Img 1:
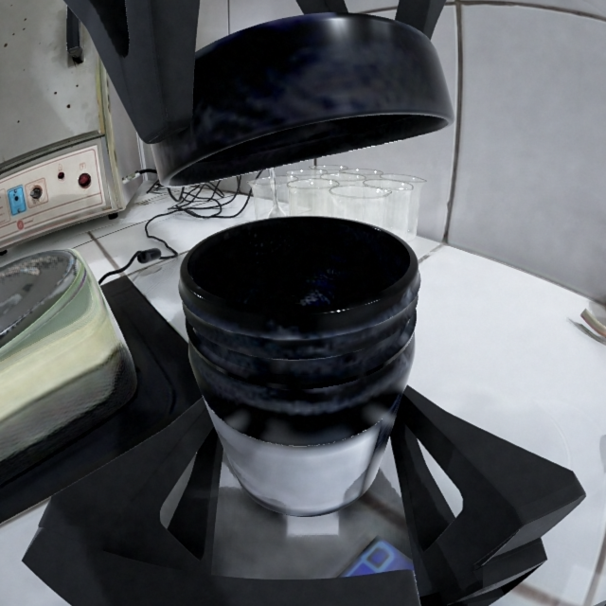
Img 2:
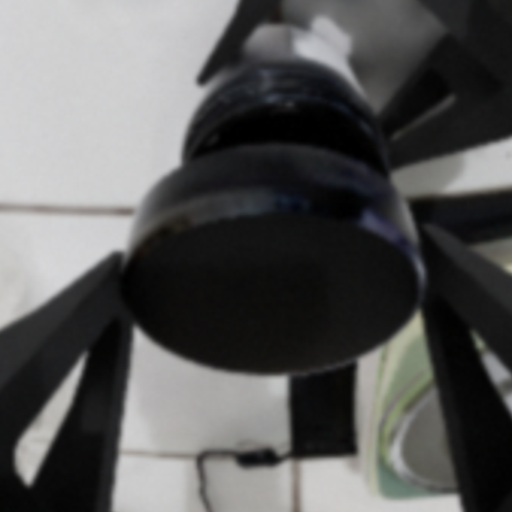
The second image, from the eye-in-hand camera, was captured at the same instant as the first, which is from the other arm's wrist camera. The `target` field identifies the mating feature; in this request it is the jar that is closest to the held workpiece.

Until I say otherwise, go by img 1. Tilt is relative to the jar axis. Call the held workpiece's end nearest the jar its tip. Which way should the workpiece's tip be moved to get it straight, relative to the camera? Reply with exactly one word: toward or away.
away

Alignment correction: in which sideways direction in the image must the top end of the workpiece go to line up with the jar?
Right

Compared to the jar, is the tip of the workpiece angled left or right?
Right.

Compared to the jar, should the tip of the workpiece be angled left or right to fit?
Left.

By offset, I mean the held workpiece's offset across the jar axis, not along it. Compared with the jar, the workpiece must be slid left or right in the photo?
Left

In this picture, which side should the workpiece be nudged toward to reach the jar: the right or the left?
It should be nudged toward the left.

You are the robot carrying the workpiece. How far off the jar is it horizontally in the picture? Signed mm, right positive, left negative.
+3.0 mm

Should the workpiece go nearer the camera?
Yes

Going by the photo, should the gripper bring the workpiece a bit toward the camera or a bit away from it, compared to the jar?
A bit toward the camera, 2.0 mm.

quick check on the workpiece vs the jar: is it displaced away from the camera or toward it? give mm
away from the camera, 2.0 mm
